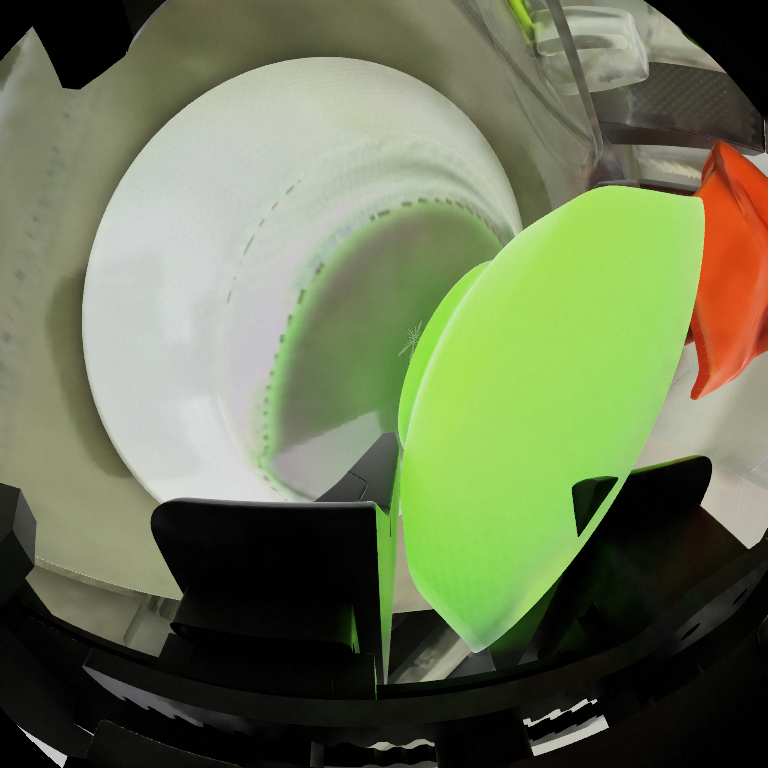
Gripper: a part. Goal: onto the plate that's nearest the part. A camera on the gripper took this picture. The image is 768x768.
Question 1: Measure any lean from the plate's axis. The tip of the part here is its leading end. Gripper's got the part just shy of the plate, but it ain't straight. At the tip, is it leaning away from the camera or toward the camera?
Toward
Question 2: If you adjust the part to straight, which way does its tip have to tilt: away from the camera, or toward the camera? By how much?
Away from the camera, 10 degrees
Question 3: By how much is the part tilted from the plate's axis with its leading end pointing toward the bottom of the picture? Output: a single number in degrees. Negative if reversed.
-5
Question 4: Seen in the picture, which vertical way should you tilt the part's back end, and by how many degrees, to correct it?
Up, 5°
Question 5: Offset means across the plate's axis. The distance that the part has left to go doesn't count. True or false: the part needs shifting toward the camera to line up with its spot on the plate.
True
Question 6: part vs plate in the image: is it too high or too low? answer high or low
low
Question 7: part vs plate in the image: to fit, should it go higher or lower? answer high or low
high
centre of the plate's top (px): (419, 341)
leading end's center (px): (471, 366)
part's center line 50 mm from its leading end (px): (586, 424)
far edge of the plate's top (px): (508, 375)
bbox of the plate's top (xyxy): [209, 132, 523, 511]
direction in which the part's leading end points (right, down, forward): [-0.70, -0.42, 0.57]
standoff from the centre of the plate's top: 12.3 mm
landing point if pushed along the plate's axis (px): (448, 357)
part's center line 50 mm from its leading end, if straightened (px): (588, 413)
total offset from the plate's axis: 20.1 mm
